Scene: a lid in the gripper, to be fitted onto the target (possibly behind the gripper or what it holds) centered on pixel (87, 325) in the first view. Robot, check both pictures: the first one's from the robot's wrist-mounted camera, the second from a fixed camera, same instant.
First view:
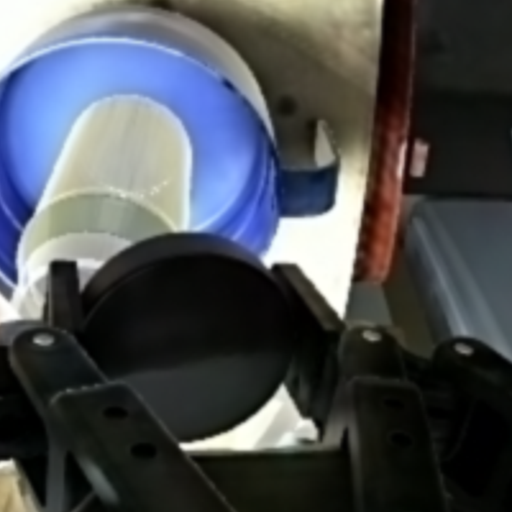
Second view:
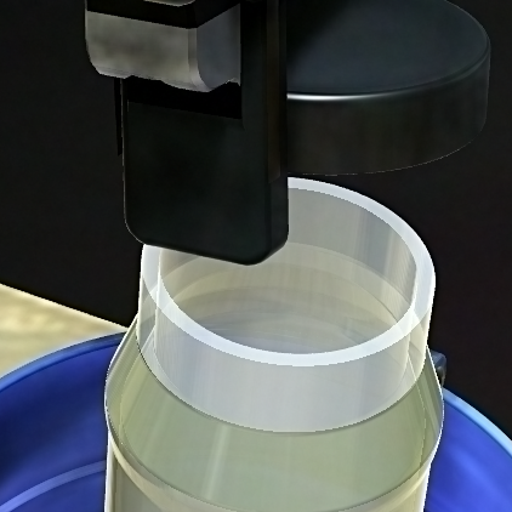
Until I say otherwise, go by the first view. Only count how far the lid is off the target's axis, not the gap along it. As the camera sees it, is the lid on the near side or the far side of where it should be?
the near side
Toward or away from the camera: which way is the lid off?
Toward the camera
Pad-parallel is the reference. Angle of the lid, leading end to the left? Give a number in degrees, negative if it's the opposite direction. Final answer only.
0
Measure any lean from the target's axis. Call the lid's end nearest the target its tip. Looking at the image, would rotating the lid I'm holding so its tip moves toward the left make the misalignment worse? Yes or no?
Yes
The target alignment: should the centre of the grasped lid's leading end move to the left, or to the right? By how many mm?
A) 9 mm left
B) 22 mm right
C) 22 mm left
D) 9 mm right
C
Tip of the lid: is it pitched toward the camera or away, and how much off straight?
Away, 10°
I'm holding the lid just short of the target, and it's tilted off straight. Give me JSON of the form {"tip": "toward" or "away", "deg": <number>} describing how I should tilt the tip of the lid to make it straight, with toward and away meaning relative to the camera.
{"tip": "toward", "deg": 10}
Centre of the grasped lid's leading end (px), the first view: (178, 331)
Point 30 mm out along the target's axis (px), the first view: (64, 411)
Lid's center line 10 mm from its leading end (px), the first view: (186, 355)
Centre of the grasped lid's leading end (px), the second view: (309, 105)
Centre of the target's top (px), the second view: (289, 267)
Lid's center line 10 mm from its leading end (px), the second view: (312, 38)
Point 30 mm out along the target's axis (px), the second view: (307, 91)
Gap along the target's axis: 10 mm
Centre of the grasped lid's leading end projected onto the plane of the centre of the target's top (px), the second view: (303, 159)
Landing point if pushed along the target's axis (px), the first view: (180, 305)
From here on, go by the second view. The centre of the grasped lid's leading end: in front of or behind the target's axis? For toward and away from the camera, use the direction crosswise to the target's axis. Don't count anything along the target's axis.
Behind
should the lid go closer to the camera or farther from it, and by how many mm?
closer to the camera, 25 mm
